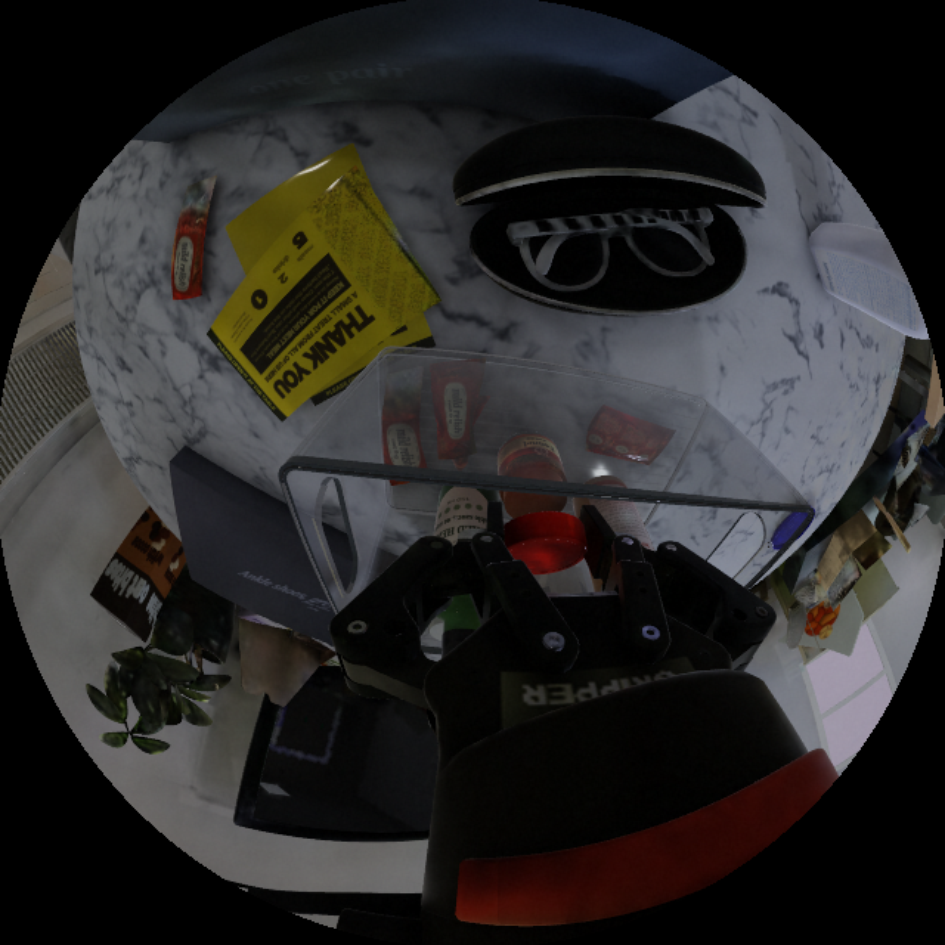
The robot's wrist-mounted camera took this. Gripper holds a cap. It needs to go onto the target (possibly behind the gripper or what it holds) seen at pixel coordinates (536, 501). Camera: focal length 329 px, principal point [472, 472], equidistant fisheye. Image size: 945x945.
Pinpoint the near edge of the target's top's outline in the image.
[531, 477]
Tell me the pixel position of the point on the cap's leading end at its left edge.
[497, 540]
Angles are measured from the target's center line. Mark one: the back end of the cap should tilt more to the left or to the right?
right
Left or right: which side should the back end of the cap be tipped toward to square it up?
Right
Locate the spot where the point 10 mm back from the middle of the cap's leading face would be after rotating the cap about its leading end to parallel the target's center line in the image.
[543, 550]
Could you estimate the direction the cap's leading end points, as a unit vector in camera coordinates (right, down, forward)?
[0.02, -0.76, 0.65]
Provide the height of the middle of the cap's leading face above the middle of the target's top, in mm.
39.9 mm
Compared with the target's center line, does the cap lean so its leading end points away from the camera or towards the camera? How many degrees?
towards, 11°
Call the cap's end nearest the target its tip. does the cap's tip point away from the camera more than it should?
no
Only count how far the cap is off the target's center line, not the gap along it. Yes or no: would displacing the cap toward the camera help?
No
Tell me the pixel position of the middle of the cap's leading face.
[540, 535]
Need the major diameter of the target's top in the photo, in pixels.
63 px
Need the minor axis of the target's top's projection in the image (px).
45 px
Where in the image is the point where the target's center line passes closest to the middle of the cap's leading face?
[544, 553]
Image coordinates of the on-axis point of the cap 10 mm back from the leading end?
[542, 553]
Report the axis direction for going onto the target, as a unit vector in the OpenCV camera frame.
[0.02, -0.63, 0.78]
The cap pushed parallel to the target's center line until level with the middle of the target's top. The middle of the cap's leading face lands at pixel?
[531, 483]
